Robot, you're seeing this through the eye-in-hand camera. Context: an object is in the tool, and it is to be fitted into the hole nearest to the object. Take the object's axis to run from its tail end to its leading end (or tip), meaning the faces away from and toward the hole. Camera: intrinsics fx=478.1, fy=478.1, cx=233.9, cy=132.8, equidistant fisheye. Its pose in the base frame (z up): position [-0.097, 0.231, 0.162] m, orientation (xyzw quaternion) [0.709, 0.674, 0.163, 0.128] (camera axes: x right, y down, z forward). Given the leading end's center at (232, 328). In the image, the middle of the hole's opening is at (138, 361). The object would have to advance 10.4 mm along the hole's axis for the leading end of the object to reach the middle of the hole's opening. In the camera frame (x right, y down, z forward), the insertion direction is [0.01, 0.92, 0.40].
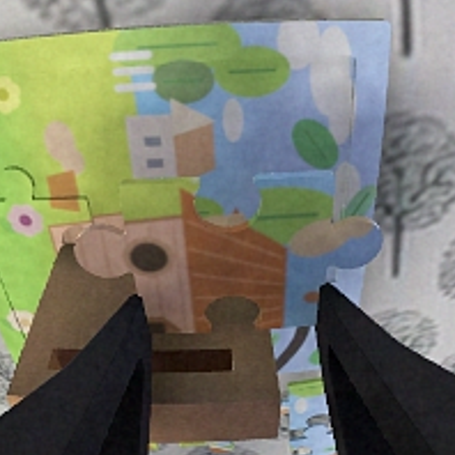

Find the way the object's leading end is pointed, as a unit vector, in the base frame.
[1.00, -0.03, -0.01]
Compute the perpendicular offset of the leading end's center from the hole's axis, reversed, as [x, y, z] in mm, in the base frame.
[-0.6, -24.2, 1.2]
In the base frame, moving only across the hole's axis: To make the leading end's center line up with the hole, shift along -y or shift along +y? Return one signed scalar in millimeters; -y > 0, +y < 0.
24
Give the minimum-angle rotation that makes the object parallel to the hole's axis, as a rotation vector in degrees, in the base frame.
[0, -1, 0]
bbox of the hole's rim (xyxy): [47, 347, 233, 370]
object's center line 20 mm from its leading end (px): (231, 266)
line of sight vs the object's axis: 42.2°
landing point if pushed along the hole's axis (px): (233, 355)
